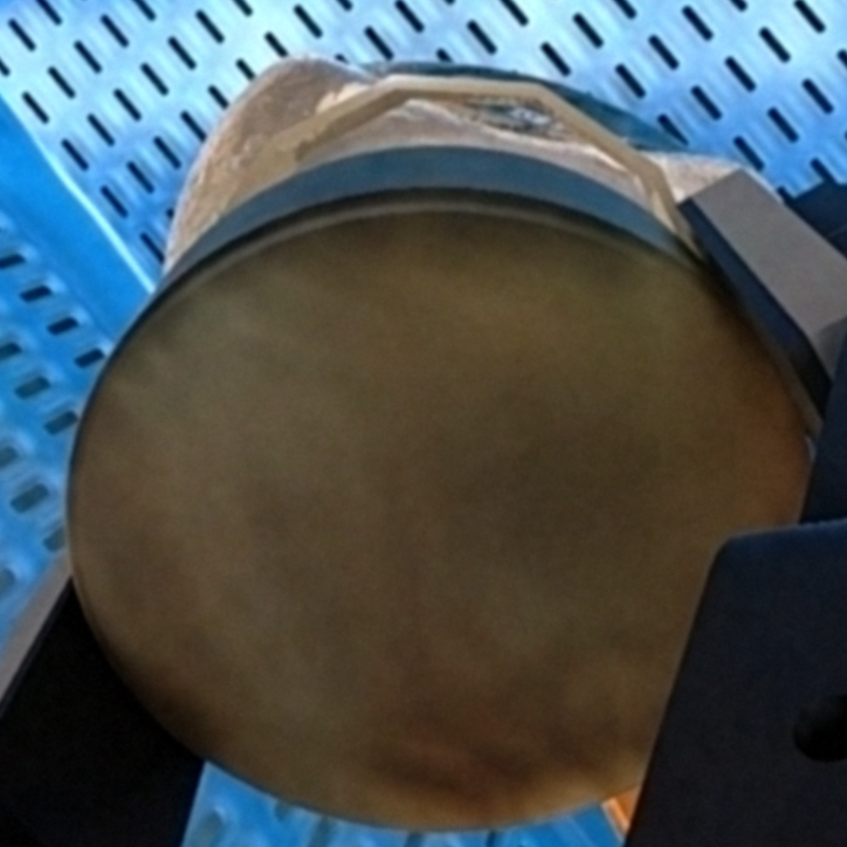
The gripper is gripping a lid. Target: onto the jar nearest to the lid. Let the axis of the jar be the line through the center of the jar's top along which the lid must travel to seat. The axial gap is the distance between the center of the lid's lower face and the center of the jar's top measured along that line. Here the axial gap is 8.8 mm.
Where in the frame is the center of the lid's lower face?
(437, 460)
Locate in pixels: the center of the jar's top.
(443, 347)
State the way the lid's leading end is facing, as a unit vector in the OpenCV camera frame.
[0.03, -0.38, 0.93]
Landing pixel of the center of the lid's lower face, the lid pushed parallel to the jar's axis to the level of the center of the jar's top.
(445, 440)
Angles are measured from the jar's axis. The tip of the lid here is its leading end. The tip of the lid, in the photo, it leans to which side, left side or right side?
left
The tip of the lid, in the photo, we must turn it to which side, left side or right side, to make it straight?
right
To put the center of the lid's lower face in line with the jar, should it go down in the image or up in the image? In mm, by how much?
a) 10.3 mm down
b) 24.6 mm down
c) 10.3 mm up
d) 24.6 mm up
c
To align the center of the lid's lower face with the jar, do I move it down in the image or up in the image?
up
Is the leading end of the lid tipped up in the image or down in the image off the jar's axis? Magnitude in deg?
up, 15 degrees
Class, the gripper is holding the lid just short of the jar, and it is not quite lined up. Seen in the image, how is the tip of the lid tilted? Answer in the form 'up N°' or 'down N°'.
up 15°
